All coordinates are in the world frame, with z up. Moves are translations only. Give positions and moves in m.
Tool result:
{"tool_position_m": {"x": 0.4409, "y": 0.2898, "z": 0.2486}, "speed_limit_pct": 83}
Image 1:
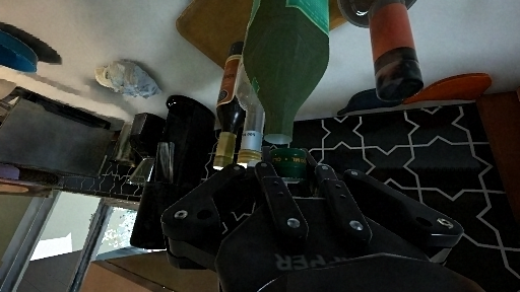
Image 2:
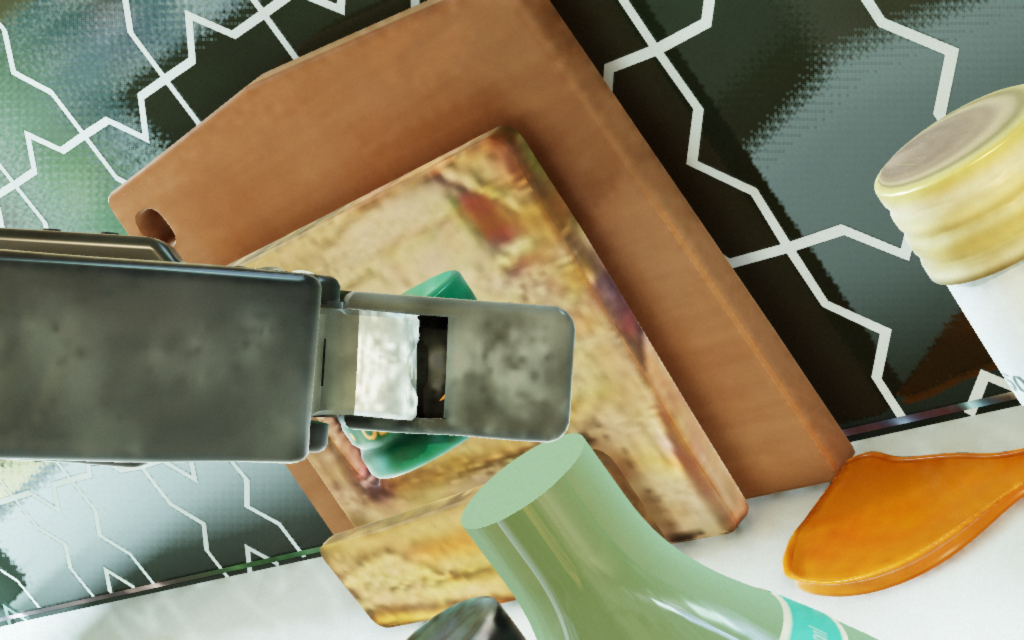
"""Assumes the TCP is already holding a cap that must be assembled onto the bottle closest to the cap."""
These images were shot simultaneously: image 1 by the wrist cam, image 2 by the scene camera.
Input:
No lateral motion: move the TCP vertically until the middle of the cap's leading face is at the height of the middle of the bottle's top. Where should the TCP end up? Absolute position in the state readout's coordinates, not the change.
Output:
{"x": 0.4409, "y": 0.2898, "z": 0.2366}

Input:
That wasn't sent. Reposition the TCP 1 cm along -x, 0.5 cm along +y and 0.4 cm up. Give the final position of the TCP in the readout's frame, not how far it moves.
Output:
{"x": 0.4309, "y": 0.2948, "z": 0.2526}
